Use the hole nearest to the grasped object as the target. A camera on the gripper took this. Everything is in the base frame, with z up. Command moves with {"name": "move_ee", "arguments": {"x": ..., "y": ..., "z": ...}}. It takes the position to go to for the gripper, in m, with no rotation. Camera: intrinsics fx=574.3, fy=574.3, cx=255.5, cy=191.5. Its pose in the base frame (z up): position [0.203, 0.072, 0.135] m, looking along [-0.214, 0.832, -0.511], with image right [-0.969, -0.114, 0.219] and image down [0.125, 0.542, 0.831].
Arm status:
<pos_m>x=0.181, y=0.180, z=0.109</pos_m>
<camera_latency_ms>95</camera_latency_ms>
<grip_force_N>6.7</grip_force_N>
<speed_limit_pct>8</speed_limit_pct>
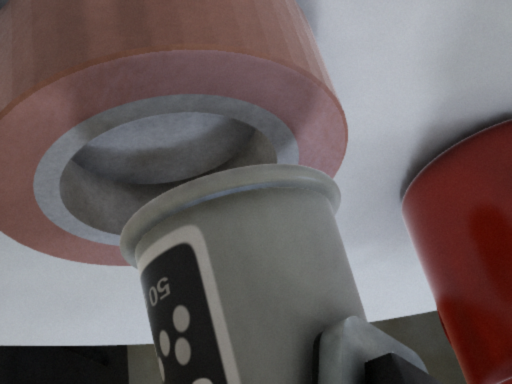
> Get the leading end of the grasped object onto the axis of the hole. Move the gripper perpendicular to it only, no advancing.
{"name": "move_ee", "arguments": {"x": 0.191, "y": 0.188, "z": 0.109}}
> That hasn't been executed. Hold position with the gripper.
{"name": "move_ee", "arguments": {"x": 0.181, "y": 0.180, "z": 0.109}}
